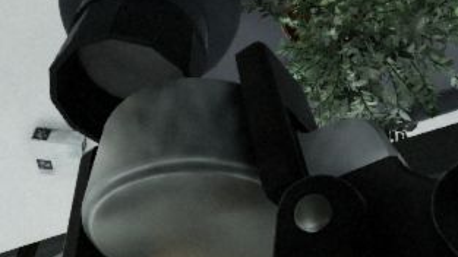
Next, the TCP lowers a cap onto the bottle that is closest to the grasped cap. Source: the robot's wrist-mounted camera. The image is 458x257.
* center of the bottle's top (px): (124, 99)
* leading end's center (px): (198, 153)
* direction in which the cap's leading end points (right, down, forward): [0.05, -0.68, 0.73]
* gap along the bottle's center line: 1.66 cm
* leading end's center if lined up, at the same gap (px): (111, 141)
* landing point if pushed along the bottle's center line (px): (201, 111)
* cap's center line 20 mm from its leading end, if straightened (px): (194, 221)
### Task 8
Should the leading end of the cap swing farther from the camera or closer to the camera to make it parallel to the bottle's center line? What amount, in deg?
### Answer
farther, 1 degree
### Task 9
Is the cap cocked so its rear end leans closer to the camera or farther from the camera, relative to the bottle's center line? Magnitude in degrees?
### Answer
farther, 1 degree
